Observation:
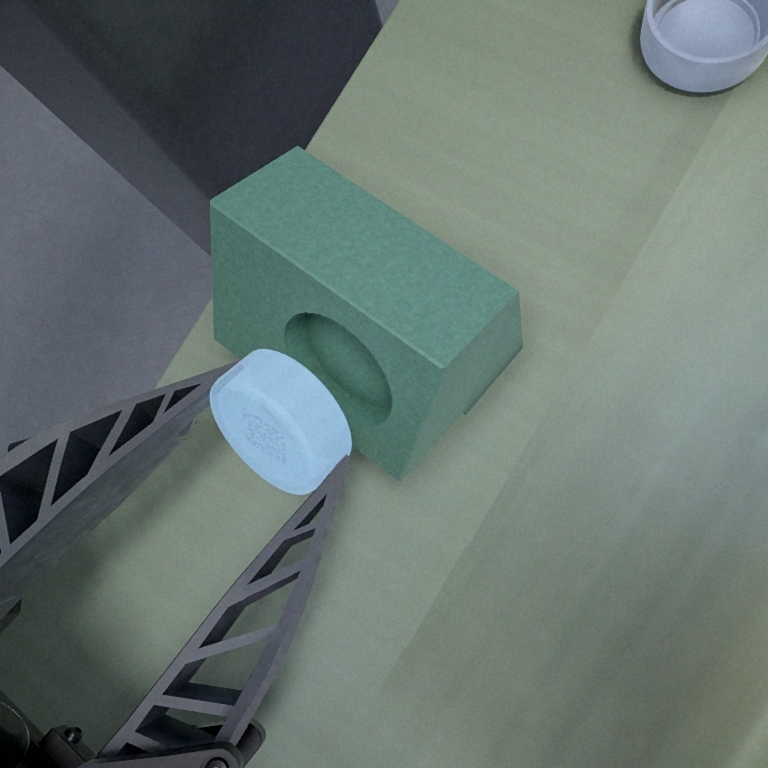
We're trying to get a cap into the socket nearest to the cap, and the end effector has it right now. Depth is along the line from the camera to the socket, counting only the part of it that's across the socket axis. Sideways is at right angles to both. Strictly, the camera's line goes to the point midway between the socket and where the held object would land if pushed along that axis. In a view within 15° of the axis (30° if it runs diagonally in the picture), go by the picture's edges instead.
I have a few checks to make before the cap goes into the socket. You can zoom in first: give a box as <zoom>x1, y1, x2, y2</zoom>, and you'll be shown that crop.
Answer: <zoom>190, 290, 460, 560</zoom>
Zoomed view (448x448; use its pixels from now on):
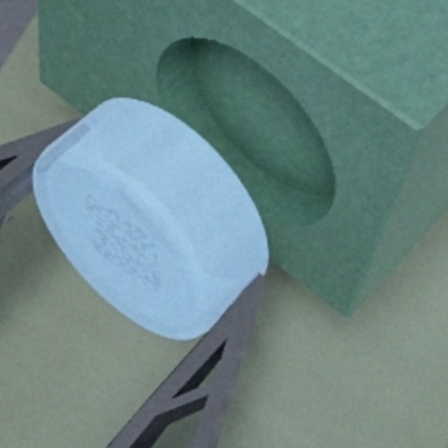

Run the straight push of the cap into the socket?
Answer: Yes. It's lined up and straight, so push it straight in.

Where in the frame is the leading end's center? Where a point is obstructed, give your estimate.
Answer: (178, 195)

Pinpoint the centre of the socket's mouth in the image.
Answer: (242, 135)

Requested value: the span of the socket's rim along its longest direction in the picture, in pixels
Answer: 231 px

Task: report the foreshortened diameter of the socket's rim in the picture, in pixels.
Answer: 119 px

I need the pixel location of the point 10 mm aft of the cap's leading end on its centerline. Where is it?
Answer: (127, 239)

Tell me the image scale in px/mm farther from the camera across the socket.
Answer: 3.6

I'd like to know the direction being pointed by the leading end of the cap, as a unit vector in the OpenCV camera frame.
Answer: [0.61, -0.57, 0.55]

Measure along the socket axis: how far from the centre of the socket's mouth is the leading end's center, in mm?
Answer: 14.1 mm

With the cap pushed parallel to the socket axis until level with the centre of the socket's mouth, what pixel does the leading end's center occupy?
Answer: (243, 136)

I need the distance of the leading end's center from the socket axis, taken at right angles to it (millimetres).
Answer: 0.2 mm
